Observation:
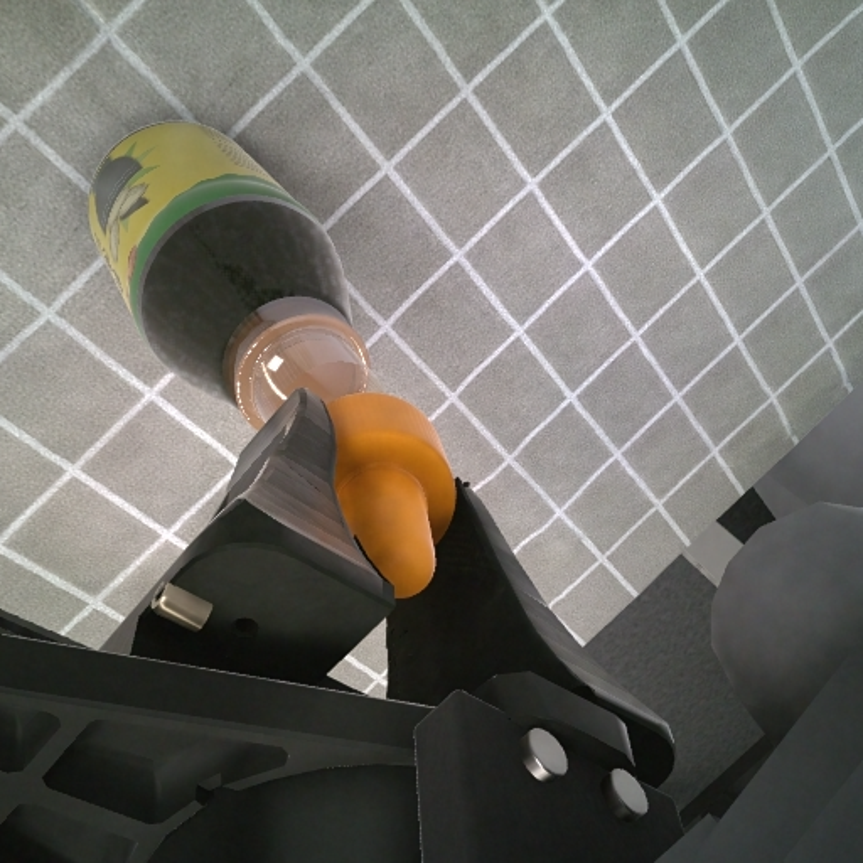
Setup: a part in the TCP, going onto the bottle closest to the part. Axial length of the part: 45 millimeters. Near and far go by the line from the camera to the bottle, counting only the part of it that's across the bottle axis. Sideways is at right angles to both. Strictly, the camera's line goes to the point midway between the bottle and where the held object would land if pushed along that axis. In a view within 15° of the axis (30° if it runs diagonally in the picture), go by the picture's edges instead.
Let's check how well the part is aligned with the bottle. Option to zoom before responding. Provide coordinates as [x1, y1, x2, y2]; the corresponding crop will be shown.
[180, 270, 580, 670]
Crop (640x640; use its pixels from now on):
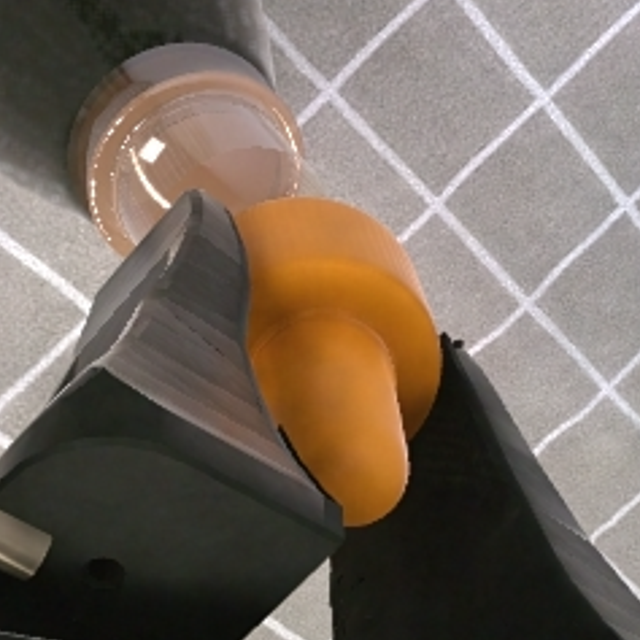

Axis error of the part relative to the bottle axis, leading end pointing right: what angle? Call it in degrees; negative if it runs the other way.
7.1

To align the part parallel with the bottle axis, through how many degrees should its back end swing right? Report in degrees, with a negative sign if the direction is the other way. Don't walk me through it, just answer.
7.1

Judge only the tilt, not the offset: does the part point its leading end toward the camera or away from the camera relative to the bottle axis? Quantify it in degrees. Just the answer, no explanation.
away, 13.3°

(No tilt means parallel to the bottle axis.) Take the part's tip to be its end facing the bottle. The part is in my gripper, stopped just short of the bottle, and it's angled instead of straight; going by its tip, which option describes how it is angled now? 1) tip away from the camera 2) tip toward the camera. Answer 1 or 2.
1

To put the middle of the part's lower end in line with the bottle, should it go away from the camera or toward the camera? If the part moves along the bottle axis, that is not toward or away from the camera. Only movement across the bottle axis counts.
toward
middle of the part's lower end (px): [295, 312]
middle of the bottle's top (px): [206, 185]
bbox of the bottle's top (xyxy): [116, 101, 292, 265]
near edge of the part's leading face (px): [228, 215]
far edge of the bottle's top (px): [251, 247]
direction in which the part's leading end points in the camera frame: [-0.21, -0.38, 0.90]

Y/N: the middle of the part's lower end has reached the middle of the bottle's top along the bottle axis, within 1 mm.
no
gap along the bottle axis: 31.4 mm
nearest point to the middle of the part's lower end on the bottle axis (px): [288, 297]
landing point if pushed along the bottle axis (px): [212, 200]
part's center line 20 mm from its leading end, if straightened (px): [358, 398]
